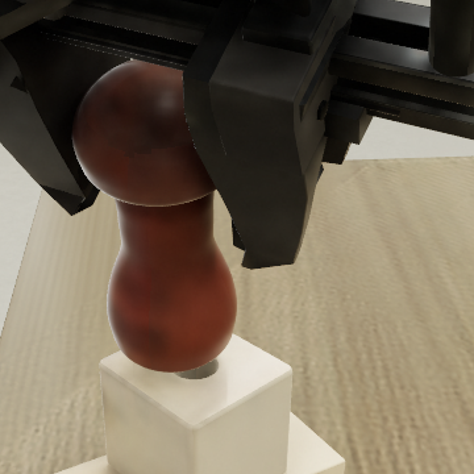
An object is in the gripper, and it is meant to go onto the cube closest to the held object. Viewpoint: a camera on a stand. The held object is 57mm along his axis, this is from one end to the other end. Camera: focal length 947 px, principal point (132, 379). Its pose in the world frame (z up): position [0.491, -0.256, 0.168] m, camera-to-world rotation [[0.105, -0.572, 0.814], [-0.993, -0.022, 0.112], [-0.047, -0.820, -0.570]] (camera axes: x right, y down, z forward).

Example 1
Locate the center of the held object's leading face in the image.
(173, 327)
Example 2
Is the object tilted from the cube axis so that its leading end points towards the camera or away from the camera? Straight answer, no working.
Away
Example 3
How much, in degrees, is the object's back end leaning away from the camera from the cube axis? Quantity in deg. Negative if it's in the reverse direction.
-17
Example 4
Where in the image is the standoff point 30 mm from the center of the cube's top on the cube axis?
(193, 231)
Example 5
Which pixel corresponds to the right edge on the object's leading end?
(234, 325)
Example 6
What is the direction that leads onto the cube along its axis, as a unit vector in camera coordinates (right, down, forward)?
[0.05, 0.82, 0.57]
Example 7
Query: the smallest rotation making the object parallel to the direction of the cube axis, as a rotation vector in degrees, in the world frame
[0, 17, 0]
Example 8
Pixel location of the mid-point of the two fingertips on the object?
(188, 186)
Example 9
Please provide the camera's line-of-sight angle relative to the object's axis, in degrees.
41°
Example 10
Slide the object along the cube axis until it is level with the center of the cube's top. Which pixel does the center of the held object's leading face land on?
(174, 373)
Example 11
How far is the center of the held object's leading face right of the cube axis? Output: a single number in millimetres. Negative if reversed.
-4.3
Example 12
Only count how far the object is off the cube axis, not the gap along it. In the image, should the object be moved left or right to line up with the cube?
Right
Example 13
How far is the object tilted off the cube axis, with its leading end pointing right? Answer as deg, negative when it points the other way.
1
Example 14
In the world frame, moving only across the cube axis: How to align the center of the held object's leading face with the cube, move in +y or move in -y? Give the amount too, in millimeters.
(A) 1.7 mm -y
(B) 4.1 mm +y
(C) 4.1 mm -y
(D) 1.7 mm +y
C
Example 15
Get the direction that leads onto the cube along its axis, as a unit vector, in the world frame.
[0.00, 0.00, -1.00]
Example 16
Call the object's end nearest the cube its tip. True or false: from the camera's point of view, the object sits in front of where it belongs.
True
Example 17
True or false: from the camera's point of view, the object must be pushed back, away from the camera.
True
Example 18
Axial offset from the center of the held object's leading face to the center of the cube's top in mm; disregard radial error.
10.9 mm
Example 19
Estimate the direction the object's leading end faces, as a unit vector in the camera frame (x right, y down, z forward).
[0.08, 0.62, 0.78]
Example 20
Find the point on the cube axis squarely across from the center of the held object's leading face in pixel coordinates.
(194, 317)
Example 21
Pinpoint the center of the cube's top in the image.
(195, 363)
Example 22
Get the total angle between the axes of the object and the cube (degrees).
17°
